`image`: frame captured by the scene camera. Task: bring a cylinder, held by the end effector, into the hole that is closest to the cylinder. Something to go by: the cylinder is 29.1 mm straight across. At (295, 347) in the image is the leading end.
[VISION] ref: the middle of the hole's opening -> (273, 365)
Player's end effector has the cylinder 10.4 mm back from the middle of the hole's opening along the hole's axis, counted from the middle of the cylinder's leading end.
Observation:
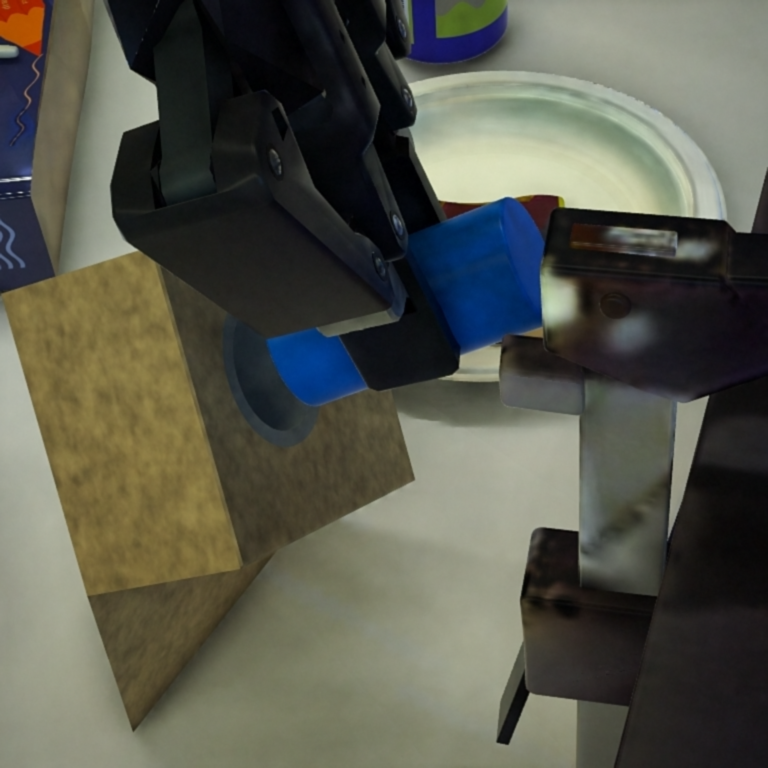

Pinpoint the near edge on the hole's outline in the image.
(236, 375)

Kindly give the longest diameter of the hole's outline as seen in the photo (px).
132 px

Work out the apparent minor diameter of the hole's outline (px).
74 px

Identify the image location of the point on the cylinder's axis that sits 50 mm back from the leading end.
(490, 274)

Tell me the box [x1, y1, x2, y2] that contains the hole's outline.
[232, 301, 312, 430]

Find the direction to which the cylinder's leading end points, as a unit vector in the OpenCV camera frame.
[-0.87, 0.31, 0.39]

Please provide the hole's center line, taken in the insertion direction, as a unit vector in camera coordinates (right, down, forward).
[-0.84, 0.20, 0.50]

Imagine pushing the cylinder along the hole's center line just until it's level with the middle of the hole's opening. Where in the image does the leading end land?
(259, 356)

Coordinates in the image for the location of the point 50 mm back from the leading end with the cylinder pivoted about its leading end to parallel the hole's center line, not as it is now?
(486, 297)

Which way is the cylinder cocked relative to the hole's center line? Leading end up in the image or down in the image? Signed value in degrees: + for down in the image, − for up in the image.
5

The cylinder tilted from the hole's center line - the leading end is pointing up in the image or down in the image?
Down

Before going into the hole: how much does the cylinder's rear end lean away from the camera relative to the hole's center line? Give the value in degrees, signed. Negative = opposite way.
7

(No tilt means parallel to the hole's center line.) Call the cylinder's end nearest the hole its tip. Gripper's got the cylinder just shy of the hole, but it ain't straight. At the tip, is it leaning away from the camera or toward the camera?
Toward

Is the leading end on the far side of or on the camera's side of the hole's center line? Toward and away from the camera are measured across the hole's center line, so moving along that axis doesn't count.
Camera's side

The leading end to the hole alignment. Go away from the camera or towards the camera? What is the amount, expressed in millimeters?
Away, 5 mm
